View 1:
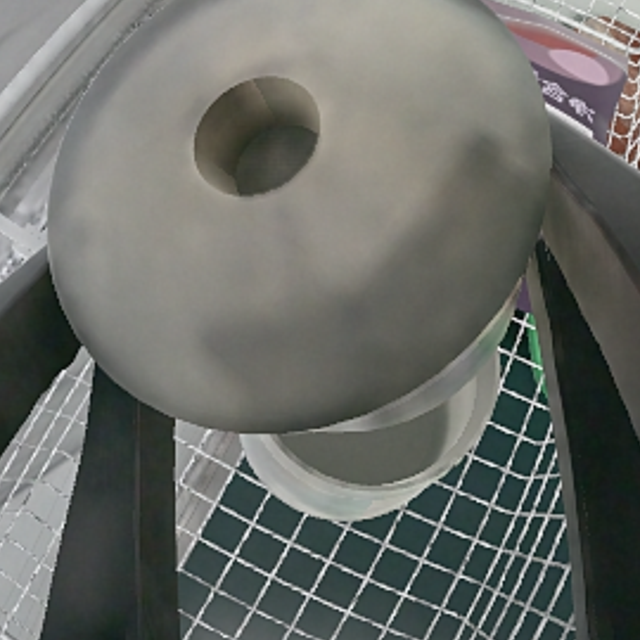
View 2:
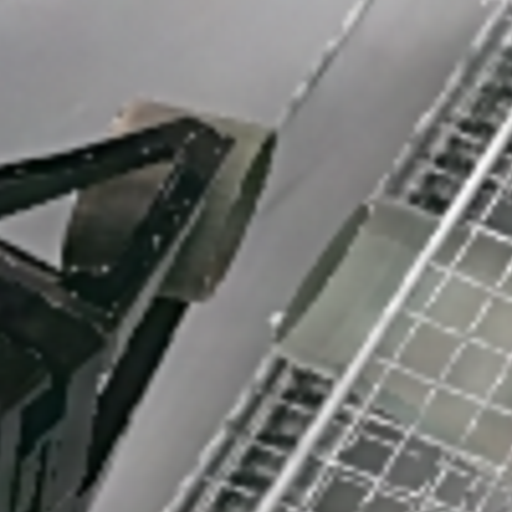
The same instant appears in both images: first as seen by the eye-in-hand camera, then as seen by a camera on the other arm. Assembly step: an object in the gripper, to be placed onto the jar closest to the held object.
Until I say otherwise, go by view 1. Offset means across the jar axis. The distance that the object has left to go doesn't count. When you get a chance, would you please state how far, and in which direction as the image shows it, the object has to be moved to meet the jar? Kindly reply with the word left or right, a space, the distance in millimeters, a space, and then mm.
right 10 mm

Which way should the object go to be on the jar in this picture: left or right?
right

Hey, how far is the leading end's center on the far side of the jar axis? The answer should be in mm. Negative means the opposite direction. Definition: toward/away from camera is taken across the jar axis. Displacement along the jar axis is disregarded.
8

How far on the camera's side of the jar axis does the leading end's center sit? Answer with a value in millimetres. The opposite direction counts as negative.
-8

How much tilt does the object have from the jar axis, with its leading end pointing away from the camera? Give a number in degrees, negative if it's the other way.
10

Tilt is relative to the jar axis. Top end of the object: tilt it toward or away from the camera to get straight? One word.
away

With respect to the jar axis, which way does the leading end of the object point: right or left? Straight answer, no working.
right

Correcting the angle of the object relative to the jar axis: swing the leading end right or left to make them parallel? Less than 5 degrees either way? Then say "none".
left
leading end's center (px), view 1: (346, 254)
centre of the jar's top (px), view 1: (377, 362)
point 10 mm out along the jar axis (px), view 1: (384, 349)
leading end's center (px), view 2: (241, 213)
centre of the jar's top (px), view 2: (321, 270)
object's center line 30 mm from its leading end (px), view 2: (118, 190)
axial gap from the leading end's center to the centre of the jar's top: 25 mm
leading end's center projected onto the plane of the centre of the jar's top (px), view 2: (329, 250)
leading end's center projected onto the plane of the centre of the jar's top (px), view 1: (339, 306)
